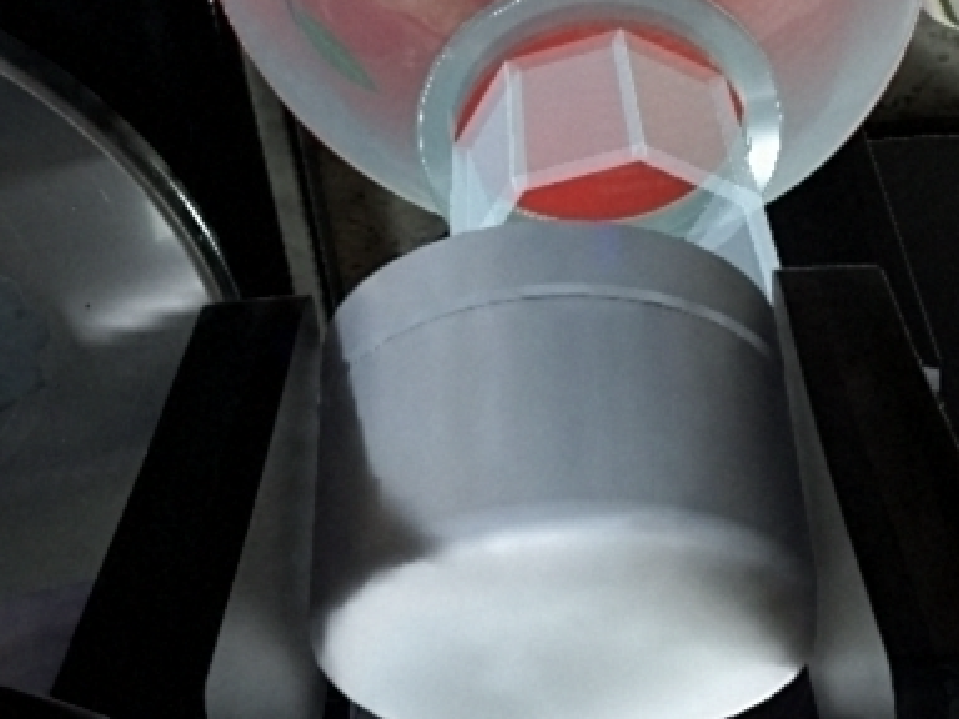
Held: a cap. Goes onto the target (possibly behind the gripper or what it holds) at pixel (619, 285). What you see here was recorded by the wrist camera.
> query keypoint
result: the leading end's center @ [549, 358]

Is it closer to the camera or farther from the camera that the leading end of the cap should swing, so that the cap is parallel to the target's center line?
farther
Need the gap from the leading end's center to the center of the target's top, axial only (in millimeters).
12
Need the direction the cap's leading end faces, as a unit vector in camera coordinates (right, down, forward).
[-0.01, -0.68, 0.74]
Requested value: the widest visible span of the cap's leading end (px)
458
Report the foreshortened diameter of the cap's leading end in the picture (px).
260
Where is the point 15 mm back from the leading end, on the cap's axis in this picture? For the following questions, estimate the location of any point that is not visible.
[565, 568]
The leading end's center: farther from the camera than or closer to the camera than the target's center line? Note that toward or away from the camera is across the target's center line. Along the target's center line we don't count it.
closer
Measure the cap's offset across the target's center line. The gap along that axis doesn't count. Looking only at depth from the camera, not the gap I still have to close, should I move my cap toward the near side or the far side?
Toward the far side.
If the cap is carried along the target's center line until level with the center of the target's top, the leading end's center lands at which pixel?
[541, 249]
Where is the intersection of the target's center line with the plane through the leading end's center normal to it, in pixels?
[634, 397]
